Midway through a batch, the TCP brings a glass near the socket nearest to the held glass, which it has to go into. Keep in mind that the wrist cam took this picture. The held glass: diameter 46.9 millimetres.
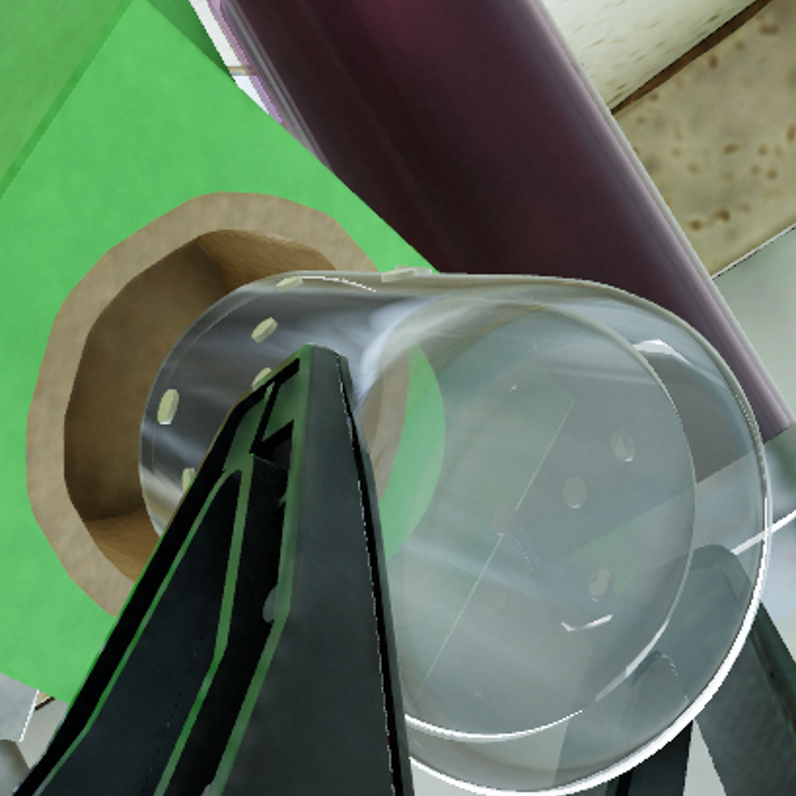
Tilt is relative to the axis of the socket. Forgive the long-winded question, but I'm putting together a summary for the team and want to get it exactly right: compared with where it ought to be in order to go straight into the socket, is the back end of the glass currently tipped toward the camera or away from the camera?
Toward
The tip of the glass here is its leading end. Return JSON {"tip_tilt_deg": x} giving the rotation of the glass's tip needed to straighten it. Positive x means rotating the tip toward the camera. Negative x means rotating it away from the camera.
{"tip_tilt_deg": 14}
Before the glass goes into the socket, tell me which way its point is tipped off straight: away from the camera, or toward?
Away
